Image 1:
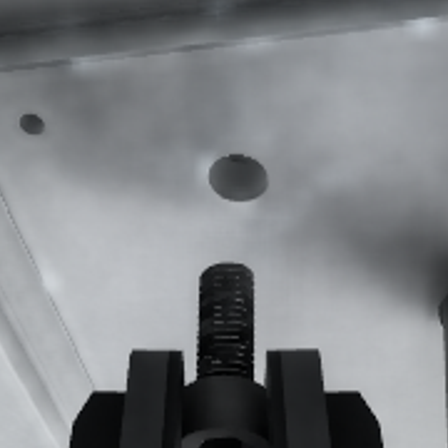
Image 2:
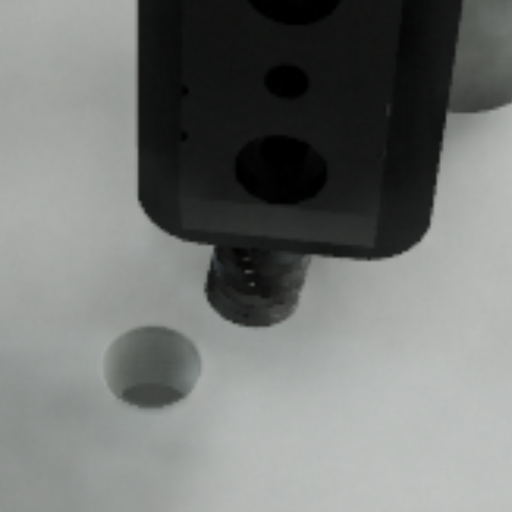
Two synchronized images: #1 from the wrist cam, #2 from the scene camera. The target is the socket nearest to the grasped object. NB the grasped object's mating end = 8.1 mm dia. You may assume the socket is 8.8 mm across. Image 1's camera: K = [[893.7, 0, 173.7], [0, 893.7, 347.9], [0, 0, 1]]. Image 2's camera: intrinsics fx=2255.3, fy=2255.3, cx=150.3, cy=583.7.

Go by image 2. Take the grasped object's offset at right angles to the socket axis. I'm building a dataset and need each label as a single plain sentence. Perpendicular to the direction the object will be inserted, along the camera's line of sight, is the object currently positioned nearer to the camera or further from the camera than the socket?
It is positioned nearer to the camera.
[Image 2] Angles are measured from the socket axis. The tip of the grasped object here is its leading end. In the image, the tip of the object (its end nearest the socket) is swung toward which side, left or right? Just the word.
left
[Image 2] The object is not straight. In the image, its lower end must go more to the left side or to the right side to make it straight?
right
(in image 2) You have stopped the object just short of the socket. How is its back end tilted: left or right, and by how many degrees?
Right, 8°
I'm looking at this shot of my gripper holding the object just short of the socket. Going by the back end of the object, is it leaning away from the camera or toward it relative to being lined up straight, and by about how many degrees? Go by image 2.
Away from the camera, 5°
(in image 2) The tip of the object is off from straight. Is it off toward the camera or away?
toward
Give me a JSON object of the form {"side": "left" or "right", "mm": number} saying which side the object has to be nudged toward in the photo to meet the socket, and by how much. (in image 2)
{"side": "left", "mm": 8.7}
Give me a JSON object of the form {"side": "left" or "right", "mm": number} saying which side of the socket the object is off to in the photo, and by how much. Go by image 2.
{"side": "right", "mm": 8.7}
